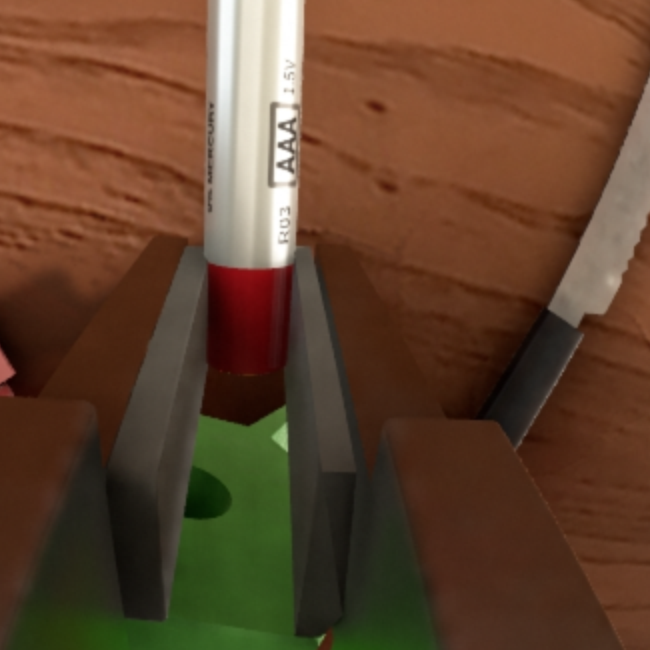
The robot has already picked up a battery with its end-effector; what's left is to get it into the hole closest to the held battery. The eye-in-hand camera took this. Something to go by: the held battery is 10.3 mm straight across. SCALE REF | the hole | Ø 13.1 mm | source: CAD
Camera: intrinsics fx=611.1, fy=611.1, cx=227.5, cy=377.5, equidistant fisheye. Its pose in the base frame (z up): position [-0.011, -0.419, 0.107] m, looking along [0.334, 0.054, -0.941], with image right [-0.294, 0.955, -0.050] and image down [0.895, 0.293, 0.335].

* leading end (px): [245, 368]
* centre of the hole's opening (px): [182, 487]
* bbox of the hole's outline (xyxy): [132, 460, 231, 519]
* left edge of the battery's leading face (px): [203, 365]
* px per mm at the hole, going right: 7.9
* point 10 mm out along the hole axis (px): [204, 419]
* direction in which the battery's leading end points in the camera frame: [-0.02, 0.92, 0.40]
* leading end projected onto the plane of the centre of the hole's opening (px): [206, 485]
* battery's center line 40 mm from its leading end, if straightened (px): [353, 44]

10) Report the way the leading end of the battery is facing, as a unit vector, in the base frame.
[0.96, 0.27, -0.06]

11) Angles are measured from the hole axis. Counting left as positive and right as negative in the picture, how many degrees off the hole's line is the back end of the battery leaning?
15°

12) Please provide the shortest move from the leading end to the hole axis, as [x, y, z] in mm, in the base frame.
[0.0, -2.9, 2.5]

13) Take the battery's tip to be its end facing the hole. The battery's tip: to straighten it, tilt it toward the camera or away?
Toward, by 5°.

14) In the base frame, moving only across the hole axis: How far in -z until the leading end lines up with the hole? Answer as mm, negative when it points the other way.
-2.5

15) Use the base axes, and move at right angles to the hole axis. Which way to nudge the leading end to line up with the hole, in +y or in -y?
-y
